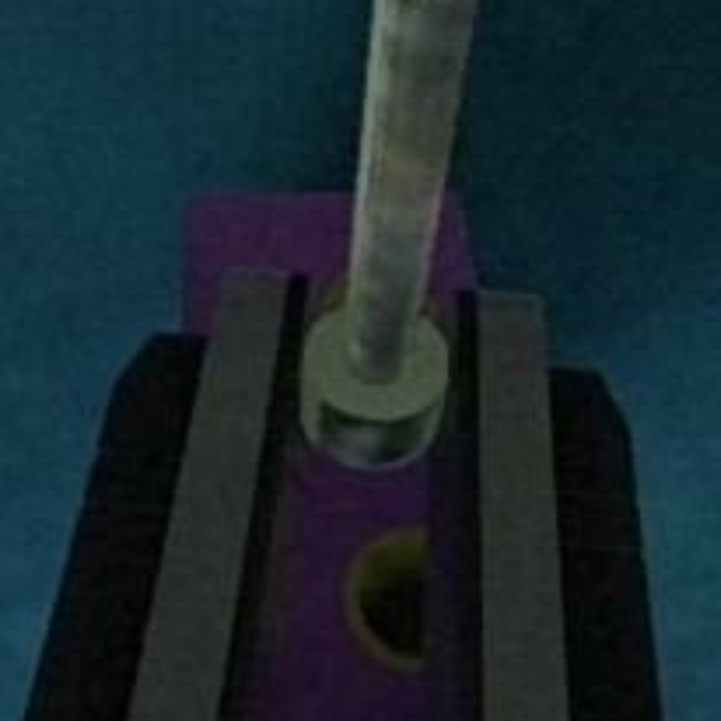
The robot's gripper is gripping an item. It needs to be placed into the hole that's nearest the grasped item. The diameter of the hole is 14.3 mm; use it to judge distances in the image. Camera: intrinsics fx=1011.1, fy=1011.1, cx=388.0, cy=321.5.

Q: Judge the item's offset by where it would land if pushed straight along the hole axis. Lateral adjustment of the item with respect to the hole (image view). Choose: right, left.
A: Right
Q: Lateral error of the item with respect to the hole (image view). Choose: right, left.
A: Left
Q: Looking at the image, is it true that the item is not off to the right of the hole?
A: Yes
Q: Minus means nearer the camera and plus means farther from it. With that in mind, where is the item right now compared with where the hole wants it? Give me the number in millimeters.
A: -2 mm
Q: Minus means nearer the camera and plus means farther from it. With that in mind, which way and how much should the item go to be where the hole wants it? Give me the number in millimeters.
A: +2 mm
